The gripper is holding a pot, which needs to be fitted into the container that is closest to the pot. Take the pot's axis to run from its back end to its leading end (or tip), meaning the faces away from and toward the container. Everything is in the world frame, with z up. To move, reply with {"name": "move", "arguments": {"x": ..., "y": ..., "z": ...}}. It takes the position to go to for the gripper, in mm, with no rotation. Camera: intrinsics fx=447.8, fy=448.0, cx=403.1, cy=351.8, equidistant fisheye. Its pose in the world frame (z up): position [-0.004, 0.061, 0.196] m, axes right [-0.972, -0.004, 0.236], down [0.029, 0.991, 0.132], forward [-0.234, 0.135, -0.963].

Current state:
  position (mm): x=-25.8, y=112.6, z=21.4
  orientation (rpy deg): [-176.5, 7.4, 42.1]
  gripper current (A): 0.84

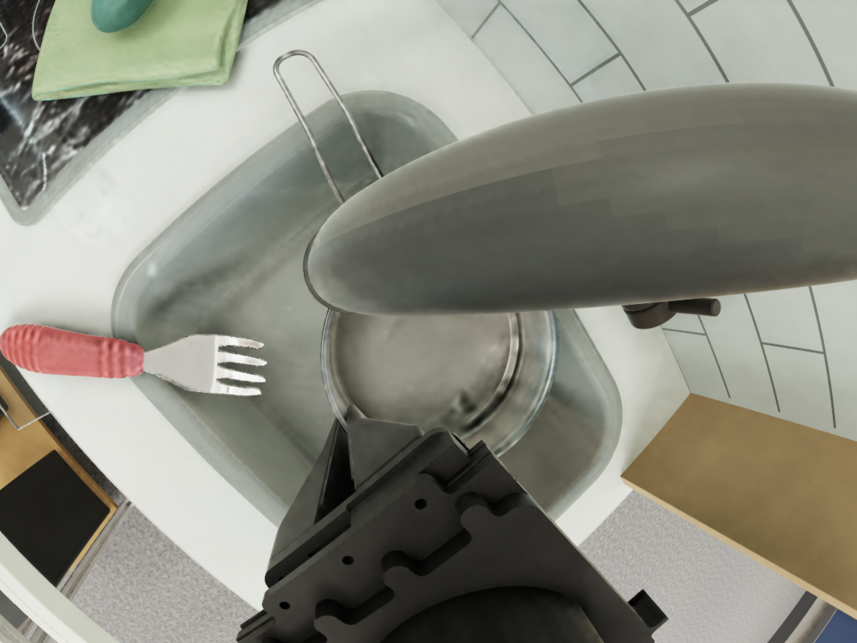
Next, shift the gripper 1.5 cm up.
{"name": "move", "arguments": {"x": -25.8, "y": 112.6, "z": 36.4}}
